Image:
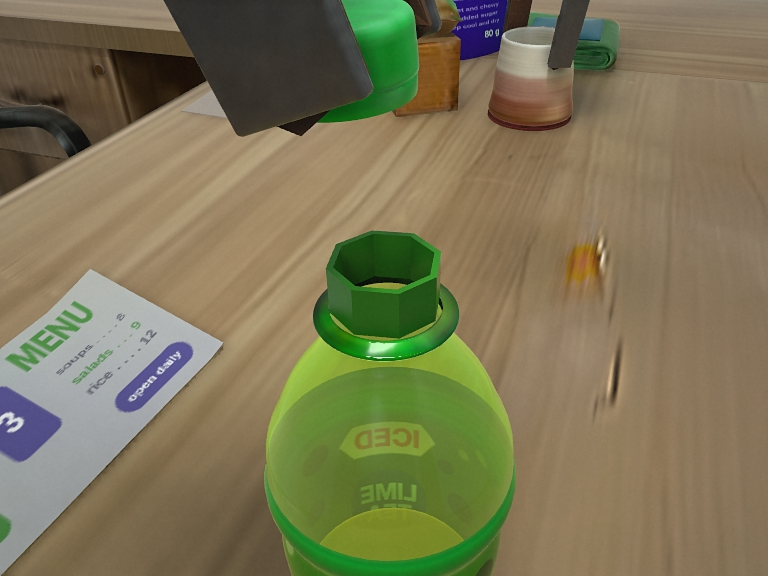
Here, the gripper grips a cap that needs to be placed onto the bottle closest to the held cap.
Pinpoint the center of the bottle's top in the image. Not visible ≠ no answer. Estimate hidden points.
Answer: (384, 259)
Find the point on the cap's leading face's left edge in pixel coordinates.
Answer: (267, 101)
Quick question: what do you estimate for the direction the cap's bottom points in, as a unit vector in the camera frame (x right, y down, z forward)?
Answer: [0.08, 0.82, 0.57]
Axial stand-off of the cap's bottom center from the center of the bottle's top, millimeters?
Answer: 32.1 mm
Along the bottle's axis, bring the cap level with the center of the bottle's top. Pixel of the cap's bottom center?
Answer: (351, 237)
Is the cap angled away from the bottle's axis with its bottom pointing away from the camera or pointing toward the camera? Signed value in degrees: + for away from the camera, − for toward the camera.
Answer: -1
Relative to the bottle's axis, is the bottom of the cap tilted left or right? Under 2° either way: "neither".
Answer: right
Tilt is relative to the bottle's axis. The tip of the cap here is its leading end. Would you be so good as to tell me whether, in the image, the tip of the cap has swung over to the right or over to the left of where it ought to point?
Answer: It has swung 3° over to the right.
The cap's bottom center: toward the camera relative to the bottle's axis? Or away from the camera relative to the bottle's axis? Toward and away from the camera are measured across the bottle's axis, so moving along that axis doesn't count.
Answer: away
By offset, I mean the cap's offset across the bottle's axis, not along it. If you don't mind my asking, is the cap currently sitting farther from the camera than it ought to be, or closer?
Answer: farther
